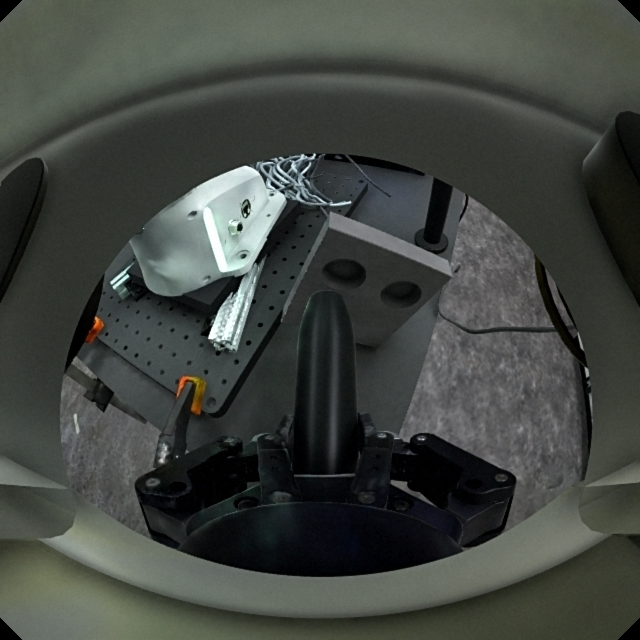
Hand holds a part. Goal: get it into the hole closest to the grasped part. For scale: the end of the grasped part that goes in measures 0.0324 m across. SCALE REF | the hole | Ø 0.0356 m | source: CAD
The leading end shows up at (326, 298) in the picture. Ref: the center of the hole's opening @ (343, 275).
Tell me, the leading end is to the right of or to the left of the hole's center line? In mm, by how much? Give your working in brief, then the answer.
Leading end at (326, 298), hole at (343, 275)
Gap along the axis ≈ 25.3 mm
Pushed straight in, it lands at (328, 274)
Its miss has a component of 15.2 px left
Scale that way ≈ 1.27 px/mm
Offset = 15.2 / 1.27 = 12.0 mm
So: 12.0 mm left
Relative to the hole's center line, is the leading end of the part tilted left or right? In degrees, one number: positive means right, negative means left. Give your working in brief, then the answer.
Leading end at (326, 298)
50 mm back along its center line: (326, 363)
If it were straight, that would be at (321, 359)
The difference has a component of 4.8 px right
At about 1.55 px/mm, that's 4.8 / 1.55 = 3.1 mm
Its tail end leans asin(3.1 / 50) = 4° that way, so its leading end points left
So: -4
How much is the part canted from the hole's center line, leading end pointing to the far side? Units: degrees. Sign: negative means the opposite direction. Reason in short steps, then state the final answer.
If it were straight, the part would be seen about 50° from end-on
It's seen about 57° from end-on
Its tail end leans 57 - 50 = 7° to the far side, so its leading end points to the near side
So: -7
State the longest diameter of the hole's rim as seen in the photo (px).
45
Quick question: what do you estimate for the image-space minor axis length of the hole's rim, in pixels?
31
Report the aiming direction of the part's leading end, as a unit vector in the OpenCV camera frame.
[0.01, -0.87, 0.49]
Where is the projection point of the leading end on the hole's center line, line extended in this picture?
(342, 300)
